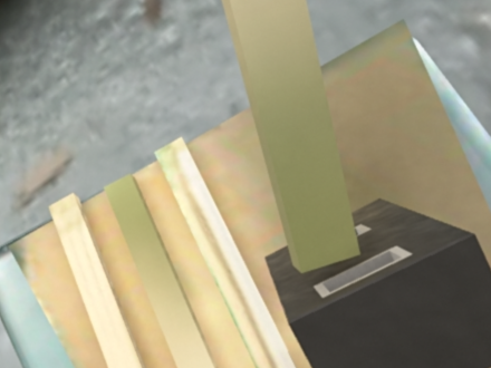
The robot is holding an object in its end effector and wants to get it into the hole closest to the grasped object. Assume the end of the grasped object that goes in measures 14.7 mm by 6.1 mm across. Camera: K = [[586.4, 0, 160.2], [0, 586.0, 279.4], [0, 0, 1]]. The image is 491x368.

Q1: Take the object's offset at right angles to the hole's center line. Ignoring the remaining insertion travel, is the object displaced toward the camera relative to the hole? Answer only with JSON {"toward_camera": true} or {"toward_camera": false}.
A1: {"toward_camera": false}
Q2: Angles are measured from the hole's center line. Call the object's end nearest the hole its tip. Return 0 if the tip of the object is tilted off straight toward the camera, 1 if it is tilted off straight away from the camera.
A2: 1
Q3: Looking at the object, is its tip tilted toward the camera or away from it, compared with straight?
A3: away
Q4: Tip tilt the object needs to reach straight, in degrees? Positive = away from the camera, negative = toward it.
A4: -12.4°
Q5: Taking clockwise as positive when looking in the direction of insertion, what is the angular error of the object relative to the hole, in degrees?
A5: -6.6°
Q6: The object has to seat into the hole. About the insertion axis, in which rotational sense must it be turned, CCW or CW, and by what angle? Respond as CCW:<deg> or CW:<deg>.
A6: CW:6.6
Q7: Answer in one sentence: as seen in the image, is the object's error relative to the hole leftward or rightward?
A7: Its error is leftward.
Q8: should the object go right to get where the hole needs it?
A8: yes
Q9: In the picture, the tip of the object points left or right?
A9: left
